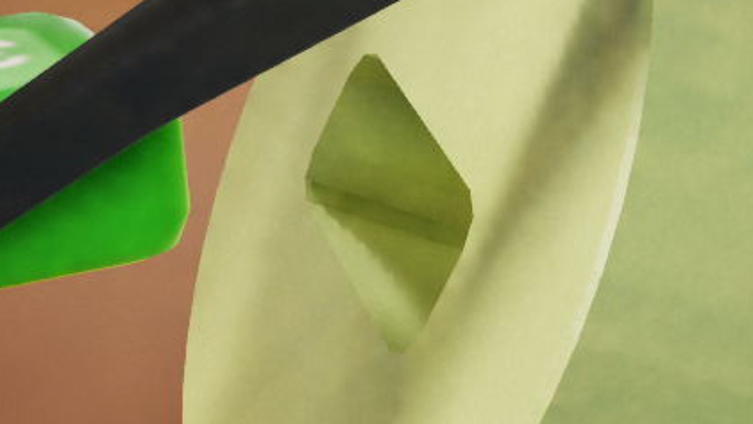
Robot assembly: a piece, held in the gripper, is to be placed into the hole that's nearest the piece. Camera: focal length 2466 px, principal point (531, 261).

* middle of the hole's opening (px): (382, 195)
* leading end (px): (138, 121)
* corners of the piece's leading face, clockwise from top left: (80, 12), (187, 90), (202, 242), (96, 147)
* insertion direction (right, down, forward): [0.84, 0.27, 0.47]
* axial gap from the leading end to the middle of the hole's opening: 0.0334 m
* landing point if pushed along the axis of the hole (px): (386, 201)

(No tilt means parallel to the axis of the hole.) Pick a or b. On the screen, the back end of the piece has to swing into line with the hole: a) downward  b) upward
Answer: b

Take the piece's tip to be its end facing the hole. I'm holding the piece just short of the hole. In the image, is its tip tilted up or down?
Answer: Up

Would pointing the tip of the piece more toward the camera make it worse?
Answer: Yes

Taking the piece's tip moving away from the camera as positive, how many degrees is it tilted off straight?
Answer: -2°

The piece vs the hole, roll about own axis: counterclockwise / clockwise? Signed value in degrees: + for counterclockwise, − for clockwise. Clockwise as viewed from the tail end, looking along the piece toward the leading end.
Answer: 11

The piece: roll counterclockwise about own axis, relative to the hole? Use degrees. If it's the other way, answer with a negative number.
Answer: 11
